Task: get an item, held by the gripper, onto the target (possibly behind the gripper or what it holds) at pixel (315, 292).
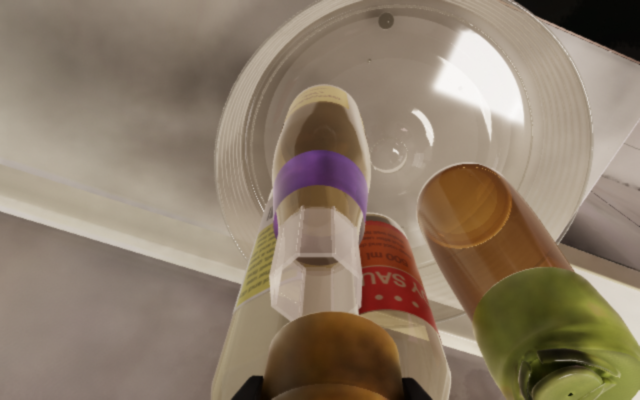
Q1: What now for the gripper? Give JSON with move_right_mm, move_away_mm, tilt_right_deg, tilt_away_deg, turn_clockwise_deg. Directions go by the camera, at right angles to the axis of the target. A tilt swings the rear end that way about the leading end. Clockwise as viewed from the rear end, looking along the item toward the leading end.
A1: {"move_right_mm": -5.1, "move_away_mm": -8.1, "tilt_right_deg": 1, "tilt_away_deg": -5, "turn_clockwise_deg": 0}
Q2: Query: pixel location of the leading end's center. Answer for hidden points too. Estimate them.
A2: [333, 356]
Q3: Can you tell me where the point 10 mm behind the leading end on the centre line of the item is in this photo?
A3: [332, 390]
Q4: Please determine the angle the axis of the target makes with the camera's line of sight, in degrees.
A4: 38
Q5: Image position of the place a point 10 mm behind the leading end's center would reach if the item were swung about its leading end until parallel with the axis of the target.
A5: [333, 388]
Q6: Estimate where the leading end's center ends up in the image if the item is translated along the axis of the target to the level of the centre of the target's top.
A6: [332, 314]
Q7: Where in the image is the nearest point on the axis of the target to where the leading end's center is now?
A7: [313, 332]
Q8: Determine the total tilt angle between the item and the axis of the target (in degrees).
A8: 5
